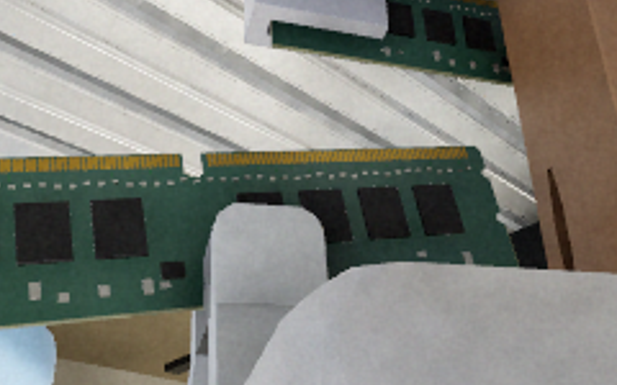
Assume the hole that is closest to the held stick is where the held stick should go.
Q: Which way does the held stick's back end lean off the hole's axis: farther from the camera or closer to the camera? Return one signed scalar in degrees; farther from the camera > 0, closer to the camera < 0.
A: -5
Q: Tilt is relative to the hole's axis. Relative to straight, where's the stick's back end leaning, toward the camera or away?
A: It's leaning toward the camera.
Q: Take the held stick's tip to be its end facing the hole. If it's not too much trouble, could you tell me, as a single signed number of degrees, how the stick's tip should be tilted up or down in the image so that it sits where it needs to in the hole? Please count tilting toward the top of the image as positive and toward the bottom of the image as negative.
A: -8°
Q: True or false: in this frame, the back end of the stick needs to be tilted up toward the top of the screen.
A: True
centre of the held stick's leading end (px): (498, 209)
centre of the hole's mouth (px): (562, 231)
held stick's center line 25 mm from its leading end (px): (388, 216)
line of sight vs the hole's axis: 57°
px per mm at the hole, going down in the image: 4.7
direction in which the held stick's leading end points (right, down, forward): [0.93, -0.07, 0.36]
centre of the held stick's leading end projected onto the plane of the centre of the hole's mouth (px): (565, 216)
